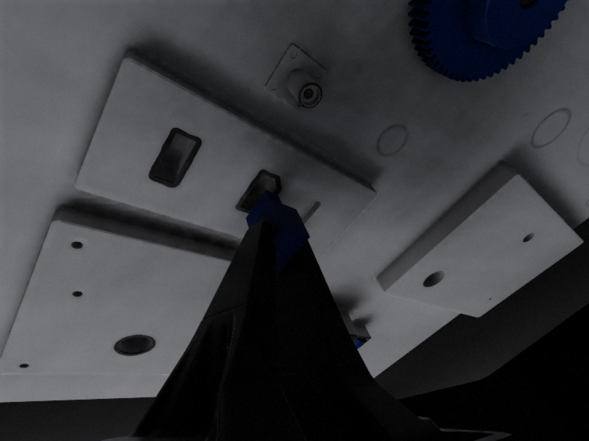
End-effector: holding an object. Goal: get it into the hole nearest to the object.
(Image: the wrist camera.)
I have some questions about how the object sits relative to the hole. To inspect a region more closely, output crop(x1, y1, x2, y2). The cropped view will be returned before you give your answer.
crop(180, 140, 320, 280)
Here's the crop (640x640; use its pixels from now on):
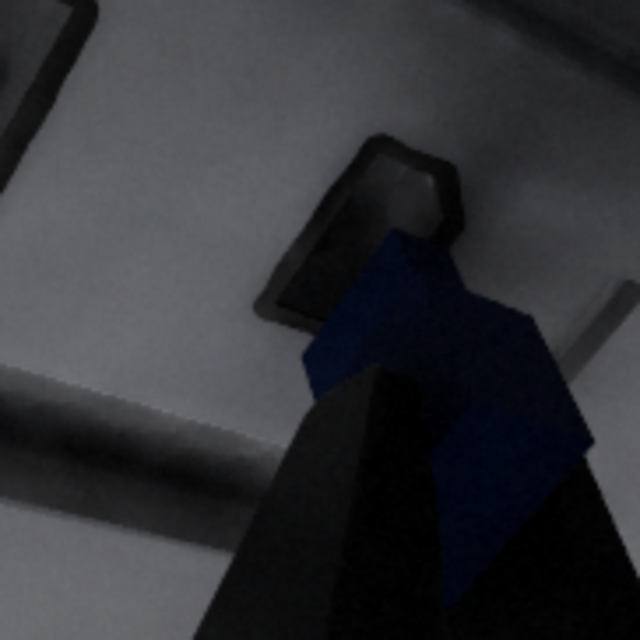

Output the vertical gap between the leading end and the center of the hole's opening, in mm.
4 mm

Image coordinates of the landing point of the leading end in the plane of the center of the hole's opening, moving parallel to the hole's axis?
(373, 282)

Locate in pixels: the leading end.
(382, 307)

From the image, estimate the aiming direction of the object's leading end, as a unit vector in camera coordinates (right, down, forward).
[-0.31, -0.65, 0.70]

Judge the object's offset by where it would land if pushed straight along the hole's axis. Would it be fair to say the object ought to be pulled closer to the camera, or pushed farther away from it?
pulled

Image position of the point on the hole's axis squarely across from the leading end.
(379, 274)

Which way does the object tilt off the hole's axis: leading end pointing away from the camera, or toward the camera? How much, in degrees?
Toward, 0.7°

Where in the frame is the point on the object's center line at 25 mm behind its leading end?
(457, 498)

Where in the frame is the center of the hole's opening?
(369, 249)
